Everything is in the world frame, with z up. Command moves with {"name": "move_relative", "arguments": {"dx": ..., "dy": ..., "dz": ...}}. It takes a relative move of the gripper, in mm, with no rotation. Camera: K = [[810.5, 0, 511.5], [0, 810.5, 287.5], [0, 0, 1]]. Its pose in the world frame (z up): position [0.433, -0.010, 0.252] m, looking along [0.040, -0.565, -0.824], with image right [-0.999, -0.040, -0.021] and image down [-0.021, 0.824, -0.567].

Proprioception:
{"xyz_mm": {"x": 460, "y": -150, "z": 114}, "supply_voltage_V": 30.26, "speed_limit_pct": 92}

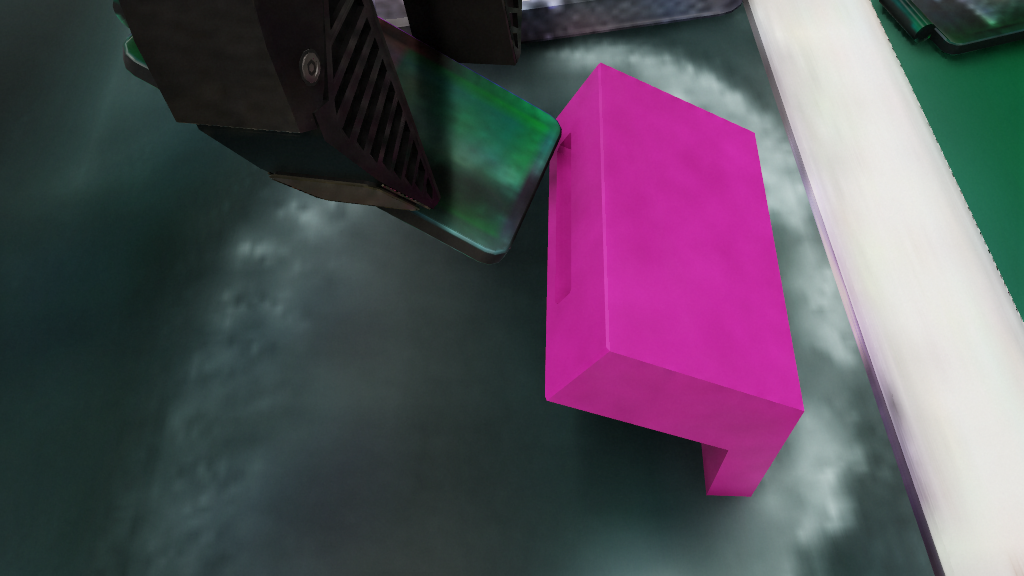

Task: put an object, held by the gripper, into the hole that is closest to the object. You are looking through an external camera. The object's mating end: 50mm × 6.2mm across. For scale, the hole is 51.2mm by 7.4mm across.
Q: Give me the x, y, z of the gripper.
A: {"x": 460, "y": -150, "z": 114}
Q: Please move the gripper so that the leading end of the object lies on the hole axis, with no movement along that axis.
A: {"name": "move_relative", "arguments": {"dx": 1, "dy": 2, "dz": -1}}
